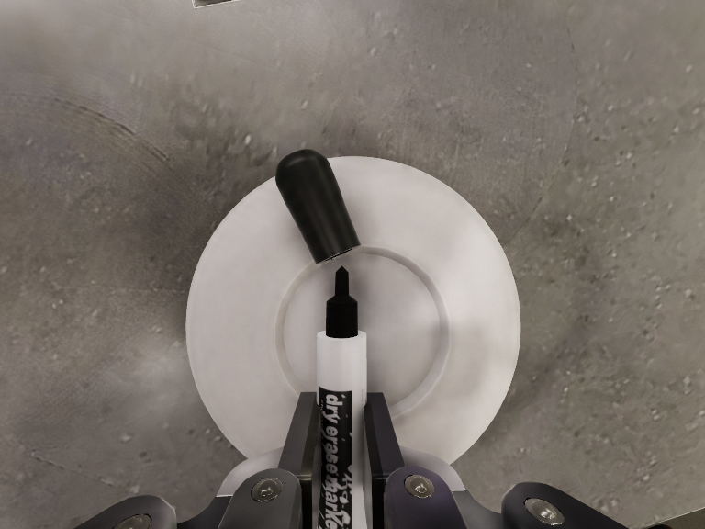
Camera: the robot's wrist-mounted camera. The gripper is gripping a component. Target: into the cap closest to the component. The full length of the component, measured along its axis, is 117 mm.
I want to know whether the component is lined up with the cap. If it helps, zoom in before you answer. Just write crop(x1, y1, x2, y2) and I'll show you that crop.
crop(290, 200, 440, 350)
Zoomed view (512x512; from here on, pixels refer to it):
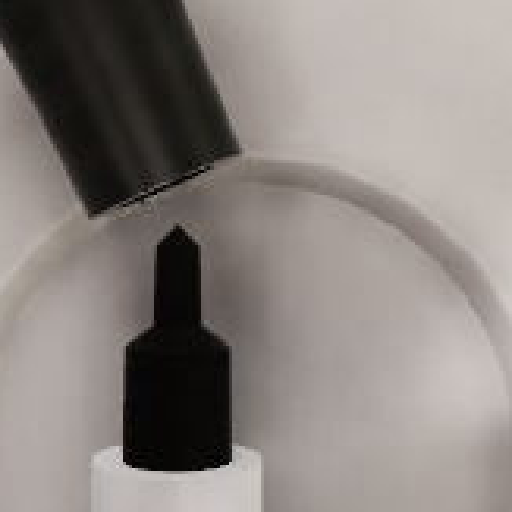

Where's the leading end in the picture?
(177, 223)

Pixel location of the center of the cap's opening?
(166, 186)

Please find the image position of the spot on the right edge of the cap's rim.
(216, 164)

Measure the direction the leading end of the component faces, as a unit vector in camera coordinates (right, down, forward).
[0.00, -1.00, 0.00]

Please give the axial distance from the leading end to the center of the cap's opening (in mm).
3.8 mm

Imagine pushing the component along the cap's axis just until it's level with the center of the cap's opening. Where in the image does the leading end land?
(160, 184)

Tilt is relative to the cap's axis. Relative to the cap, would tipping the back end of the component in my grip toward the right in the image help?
Yes

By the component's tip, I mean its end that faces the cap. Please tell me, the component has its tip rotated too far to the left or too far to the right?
Too far to the right.

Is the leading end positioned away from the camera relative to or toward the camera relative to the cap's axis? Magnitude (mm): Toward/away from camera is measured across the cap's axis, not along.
Unclear from this view: somewhere between 21.0 mm toward and 5.0 mm away. I'd look again from closer, or from another side.
